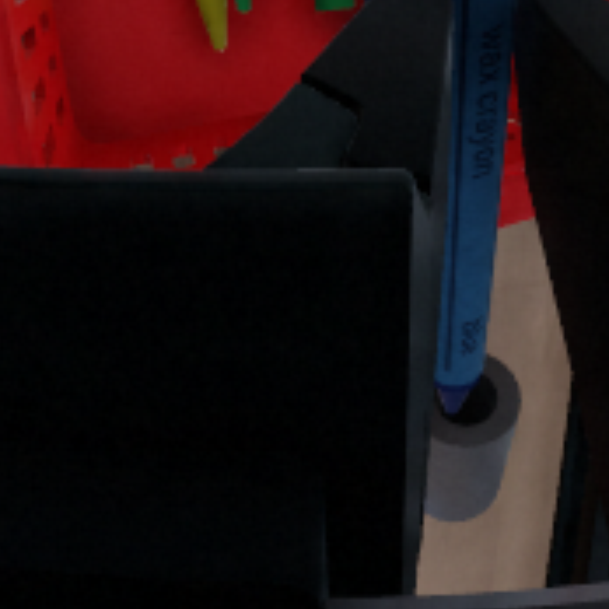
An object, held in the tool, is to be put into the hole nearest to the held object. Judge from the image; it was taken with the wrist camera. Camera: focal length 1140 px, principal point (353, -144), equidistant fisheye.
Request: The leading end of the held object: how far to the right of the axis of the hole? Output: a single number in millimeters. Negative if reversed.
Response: -1.9
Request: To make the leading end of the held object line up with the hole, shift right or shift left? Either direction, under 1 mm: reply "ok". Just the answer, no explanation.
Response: right
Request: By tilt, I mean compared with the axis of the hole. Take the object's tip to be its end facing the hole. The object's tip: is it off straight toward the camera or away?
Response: Toward, by 6°.
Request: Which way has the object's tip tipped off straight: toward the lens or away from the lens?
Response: Toward the lens, by 6°.
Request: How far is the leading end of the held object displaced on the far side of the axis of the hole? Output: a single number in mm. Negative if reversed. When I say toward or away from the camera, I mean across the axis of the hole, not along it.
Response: -2.9
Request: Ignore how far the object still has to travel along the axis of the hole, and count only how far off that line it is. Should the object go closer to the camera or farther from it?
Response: Farther
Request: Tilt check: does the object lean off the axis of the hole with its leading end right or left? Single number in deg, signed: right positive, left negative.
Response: 1
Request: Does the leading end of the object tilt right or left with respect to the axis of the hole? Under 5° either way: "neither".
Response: neither
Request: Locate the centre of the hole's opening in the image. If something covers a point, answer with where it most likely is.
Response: (466, 397)
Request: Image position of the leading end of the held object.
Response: (451, 409)
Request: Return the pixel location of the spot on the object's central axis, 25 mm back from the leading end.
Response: (458, 319)
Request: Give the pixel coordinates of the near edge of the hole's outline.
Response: (462, 426)
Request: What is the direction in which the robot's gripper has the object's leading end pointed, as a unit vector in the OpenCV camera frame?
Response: [0.03, 0.83, 0.55]
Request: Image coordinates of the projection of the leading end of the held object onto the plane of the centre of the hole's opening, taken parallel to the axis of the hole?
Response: (451, 413)
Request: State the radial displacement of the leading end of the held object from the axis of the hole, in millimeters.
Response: 3.5
